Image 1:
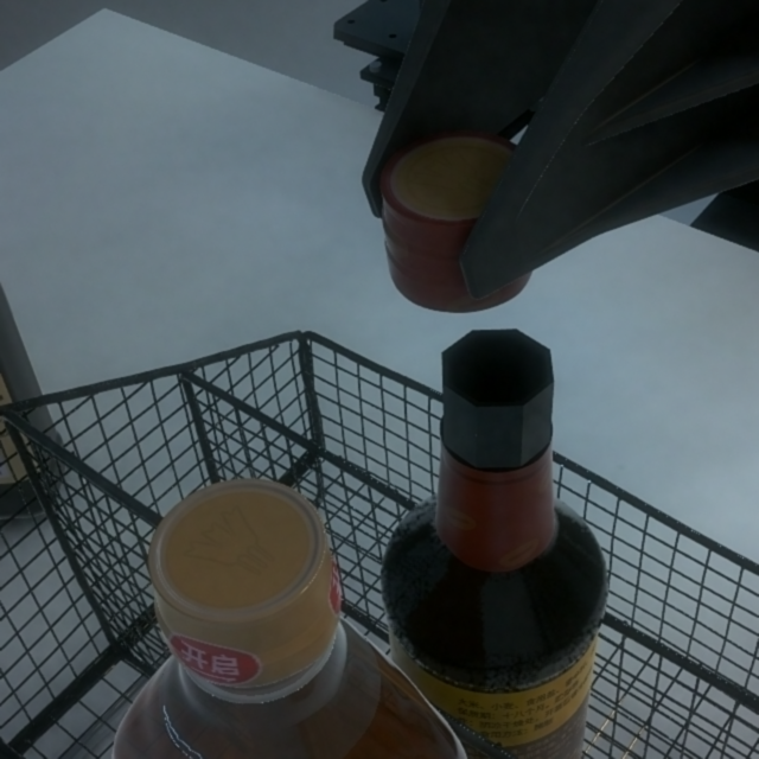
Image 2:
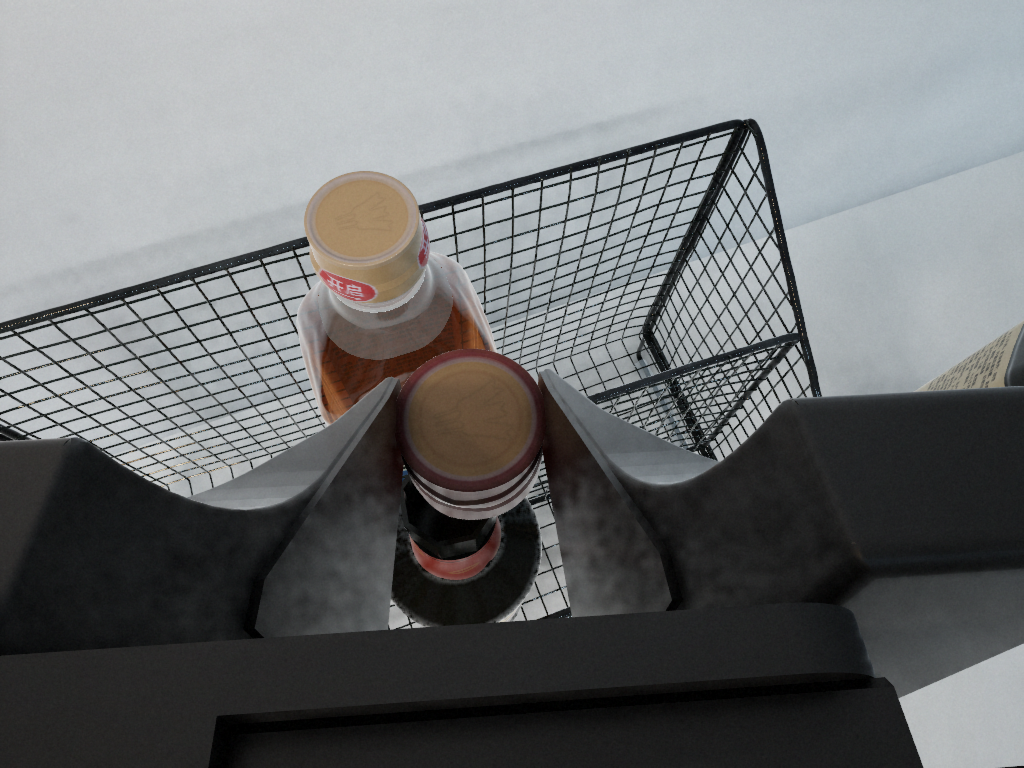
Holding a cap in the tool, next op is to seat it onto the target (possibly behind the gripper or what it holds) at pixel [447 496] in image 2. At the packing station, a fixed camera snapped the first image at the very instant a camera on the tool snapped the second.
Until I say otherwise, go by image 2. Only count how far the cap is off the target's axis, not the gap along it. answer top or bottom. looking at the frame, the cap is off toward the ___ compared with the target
top
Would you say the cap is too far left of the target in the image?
No
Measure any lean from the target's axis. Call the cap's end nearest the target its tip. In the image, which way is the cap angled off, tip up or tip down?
Tip down
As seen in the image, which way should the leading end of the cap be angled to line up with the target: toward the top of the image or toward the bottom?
top
